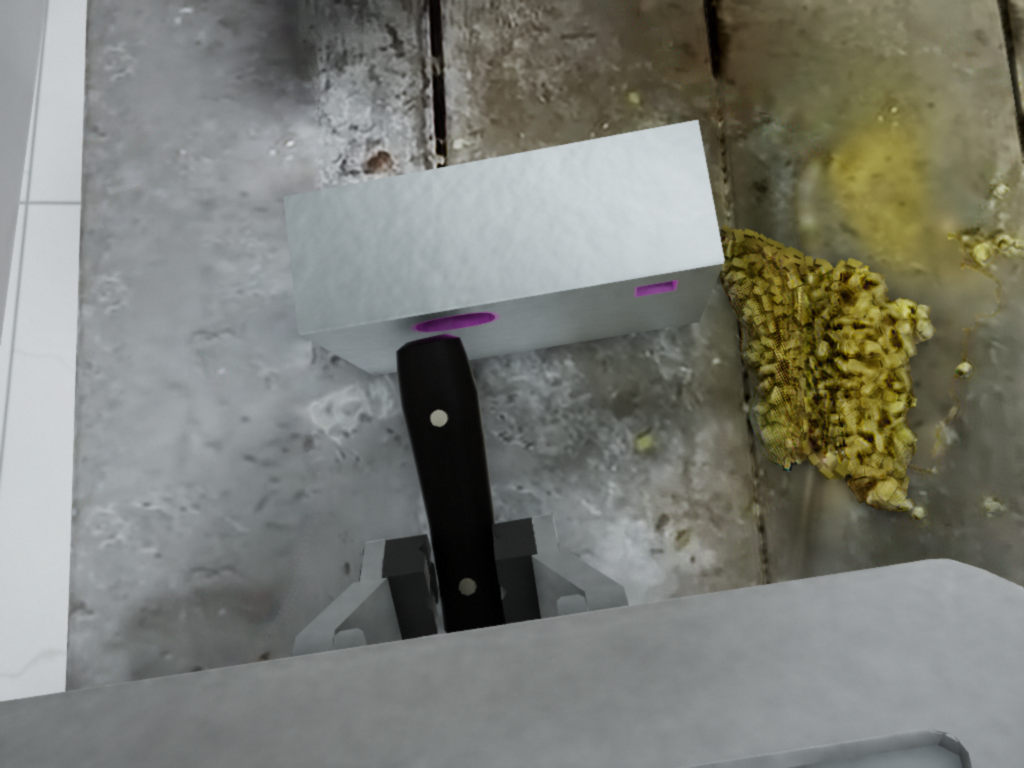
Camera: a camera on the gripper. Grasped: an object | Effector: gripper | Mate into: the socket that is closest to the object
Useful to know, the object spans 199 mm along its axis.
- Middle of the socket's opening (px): [455, 322]
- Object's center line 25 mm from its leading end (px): [445, 439]
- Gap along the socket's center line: 2.5 mm
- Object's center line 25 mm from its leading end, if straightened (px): [443, 439]
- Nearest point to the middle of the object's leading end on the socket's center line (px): [456, 332]
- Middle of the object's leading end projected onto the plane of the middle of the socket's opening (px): [428, 326]
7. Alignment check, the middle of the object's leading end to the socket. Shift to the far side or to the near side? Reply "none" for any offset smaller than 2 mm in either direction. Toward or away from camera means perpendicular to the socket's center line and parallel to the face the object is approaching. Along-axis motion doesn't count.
none
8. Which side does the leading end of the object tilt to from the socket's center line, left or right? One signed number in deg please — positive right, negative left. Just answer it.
-1
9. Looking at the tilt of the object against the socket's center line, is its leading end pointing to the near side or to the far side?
Near side
